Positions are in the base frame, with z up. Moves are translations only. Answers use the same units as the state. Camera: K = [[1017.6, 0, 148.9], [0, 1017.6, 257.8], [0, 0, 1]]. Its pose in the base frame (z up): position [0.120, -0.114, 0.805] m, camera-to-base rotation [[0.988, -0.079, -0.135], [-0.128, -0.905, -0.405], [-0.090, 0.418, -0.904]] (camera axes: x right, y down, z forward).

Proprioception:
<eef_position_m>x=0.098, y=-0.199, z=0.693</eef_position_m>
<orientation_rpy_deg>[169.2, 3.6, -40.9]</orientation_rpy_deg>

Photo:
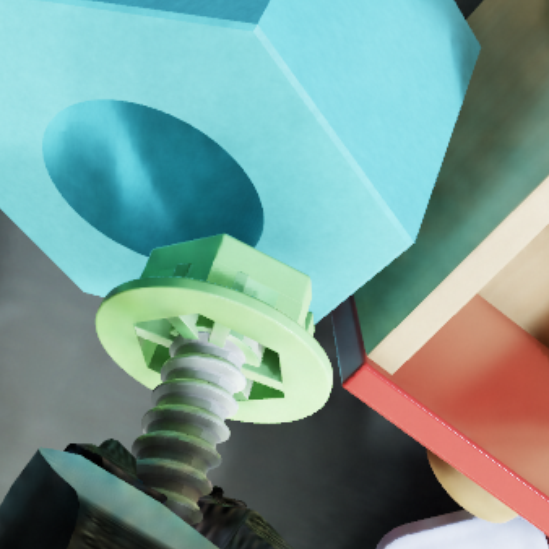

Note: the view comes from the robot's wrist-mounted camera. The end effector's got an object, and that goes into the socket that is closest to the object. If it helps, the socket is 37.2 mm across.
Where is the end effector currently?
x=0.098, y=-0.199, z=0.693
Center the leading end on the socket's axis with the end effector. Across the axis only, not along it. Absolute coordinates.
x=0.082, y=-0.192, z=0.689
